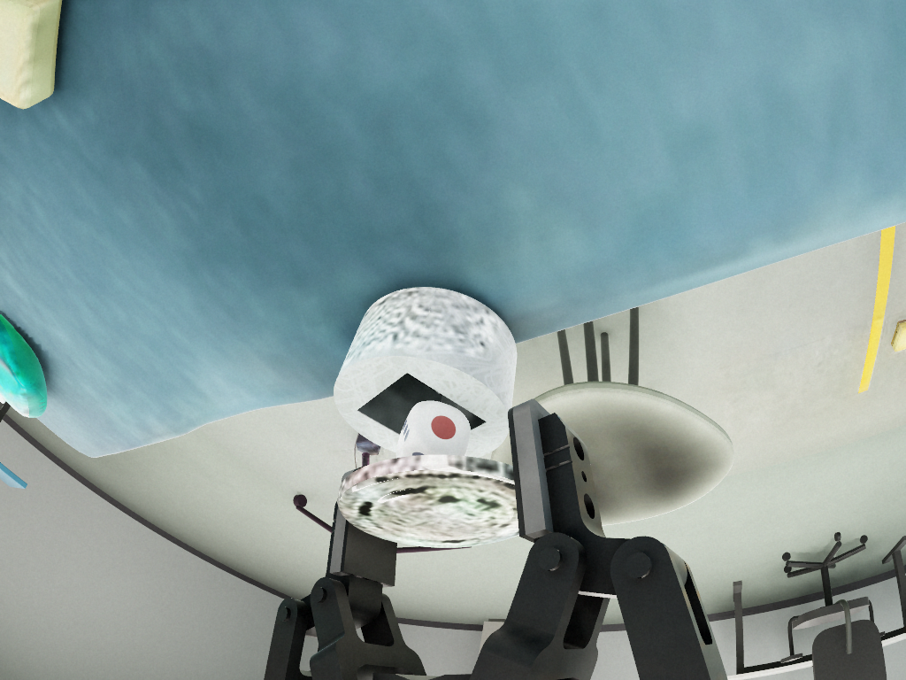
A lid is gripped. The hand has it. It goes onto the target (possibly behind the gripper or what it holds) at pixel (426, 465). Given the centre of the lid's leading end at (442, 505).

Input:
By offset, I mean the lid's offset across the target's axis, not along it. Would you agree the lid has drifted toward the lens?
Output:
No

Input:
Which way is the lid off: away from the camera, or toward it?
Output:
away

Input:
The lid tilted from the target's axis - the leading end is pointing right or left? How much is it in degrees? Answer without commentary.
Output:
Left, 9 deg

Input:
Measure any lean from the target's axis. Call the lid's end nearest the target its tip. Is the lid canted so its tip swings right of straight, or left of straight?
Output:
Left

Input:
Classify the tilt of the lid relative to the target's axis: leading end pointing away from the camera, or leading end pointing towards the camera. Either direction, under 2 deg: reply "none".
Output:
none

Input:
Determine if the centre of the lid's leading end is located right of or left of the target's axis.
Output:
Right

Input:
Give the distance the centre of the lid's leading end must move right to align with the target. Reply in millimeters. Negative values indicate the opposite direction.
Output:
-6.8
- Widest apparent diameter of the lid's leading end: 208 px
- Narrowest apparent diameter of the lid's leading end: 83 px
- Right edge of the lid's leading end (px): (542, 508)
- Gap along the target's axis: 9.0 mm
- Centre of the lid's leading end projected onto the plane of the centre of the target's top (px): (448, 477)
